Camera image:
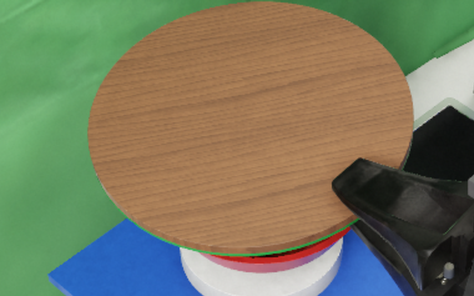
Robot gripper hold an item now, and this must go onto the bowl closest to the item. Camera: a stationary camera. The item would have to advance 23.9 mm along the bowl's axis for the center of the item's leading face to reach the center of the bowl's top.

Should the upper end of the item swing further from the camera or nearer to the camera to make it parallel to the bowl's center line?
further

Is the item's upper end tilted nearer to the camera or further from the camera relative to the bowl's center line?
nearer

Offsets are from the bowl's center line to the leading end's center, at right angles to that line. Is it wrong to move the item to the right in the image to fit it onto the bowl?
No

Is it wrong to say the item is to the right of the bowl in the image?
Yes

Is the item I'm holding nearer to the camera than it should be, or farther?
It's farther than it should be.

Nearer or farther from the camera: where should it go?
nearer
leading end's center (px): [251, 125]
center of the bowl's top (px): [262, 180]
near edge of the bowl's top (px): [265, 264]
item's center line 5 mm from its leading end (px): [250, 118]
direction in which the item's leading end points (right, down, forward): [0.06, 0.59, 0.81]
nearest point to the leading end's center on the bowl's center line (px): [261, 145]
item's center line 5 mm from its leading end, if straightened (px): [250, 117]
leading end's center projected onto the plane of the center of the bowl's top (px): [252, 159]
